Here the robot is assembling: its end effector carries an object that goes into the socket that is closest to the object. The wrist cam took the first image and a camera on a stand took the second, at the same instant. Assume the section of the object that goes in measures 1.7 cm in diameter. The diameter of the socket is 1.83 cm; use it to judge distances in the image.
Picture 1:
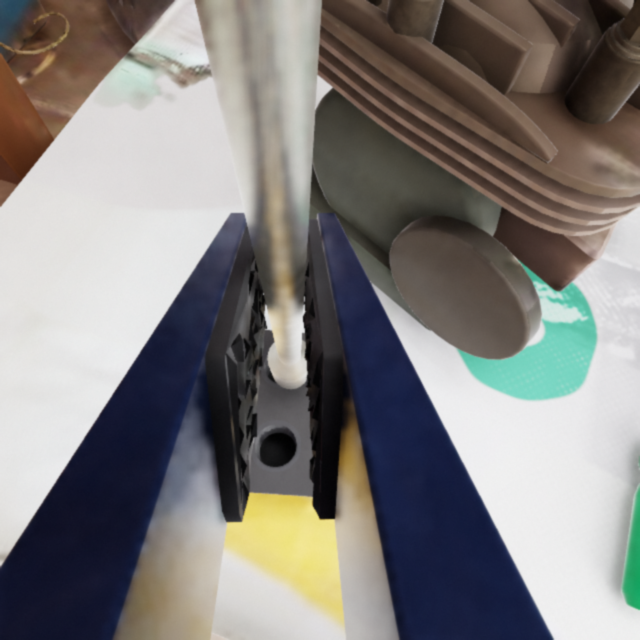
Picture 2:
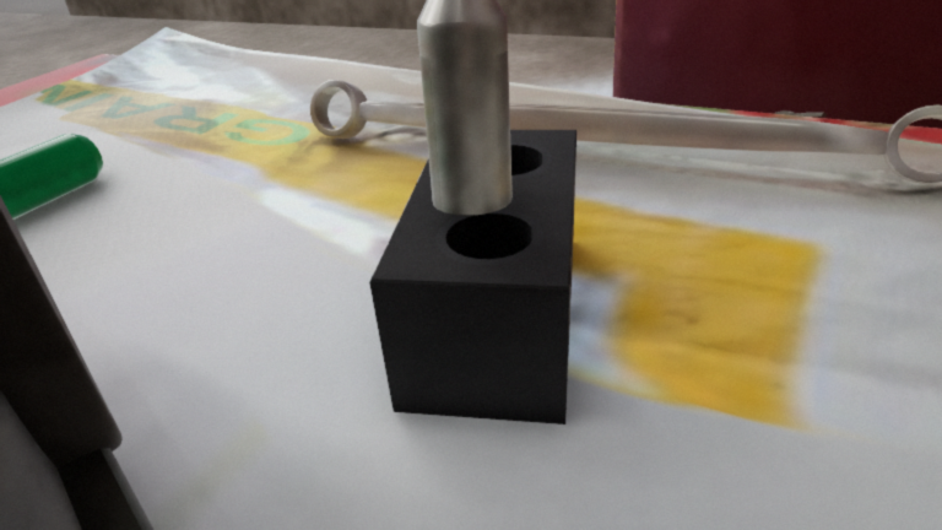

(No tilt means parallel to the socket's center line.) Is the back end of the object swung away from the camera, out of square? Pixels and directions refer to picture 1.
No

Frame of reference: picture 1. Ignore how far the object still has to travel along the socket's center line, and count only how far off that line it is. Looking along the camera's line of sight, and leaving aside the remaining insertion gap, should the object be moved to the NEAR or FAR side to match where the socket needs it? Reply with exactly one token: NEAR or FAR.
FAR

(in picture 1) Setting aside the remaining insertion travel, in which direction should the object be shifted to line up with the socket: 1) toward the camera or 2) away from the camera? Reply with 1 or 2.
2

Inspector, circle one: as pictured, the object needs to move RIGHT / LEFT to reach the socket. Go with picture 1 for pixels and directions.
Left

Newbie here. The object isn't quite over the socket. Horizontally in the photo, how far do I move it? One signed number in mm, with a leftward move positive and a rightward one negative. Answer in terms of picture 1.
+3.1 mm
